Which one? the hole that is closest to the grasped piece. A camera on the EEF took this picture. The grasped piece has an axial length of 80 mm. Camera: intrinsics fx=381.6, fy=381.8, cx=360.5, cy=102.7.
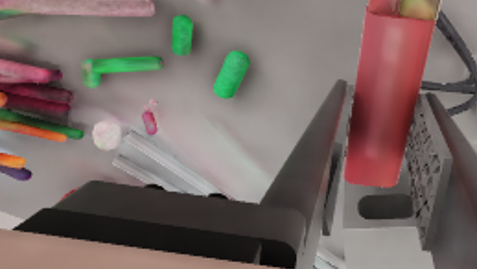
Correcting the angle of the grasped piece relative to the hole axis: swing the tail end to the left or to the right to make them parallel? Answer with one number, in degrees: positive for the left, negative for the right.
9
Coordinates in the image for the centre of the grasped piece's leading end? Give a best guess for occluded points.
(370, 177)
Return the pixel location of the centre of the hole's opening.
(386, 206)
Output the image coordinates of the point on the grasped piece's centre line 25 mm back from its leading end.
(380, 124)
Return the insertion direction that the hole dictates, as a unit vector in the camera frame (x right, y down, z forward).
[0.03, 0.86, 0.52]
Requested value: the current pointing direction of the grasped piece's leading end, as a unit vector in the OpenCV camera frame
[-0.13, 0.85, 0.51]
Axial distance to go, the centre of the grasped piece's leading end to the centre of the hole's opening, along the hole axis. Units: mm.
16.8 mm
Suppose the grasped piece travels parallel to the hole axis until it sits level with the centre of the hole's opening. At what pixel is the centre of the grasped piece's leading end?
(371, 209)
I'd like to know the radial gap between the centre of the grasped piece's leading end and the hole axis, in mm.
6.4
